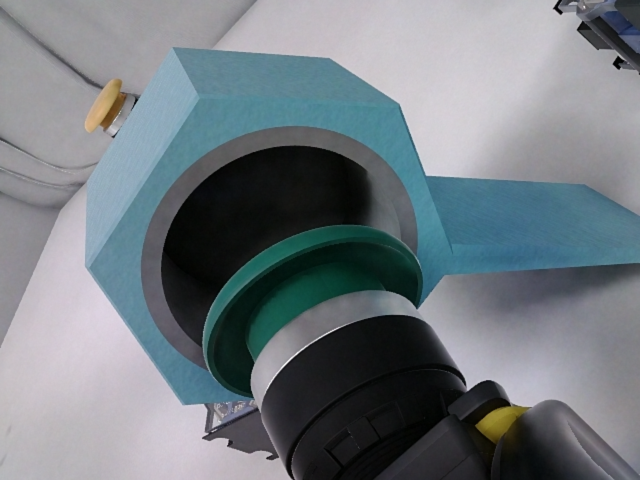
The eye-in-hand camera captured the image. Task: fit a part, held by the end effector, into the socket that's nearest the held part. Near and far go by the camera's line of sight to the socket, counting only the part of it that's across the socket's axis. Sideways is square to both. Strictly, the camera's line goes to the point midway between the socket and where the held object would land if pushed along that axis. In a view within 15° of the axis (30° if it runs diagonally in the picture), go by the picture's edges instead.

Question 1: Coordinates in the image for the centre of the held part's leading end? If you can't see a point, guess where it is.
[305, 299]

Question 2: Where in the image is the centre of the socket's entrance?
[286, 263]

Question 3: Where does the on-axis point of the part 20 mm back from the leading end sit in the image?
[355, 393]

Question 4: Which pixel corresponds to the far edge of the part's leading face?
[331, 348]

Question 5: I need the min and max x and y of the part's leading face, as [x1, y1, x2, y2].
[204, 219, 398, 367]

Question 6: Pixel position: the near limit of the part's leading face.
[272, 237]

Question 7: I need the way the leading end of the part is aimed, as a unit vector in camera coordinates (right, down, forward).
[-0.39, -0.65, 0.65]

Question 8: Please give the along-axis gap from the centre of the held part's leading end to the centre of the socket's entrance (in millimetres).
9.1

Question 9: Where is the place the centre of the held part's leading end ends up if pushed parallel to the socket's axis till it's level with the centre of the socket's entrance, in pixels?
[292, 274]

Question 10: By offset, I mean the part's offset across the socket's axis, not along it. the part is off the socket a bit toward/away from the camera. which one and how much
away, 2.5 mm

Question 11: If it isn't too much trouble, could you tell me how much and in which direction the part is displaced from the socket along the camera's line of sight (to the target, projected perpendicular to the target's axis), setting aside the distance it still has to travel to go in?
2.5 mm away from the camera

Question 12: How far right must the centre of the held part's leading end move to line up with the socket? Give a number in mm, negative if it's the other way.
0.0

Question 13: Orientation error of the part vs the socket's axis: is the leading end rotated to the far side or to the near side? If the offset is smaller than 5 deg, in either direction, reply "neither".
Near side
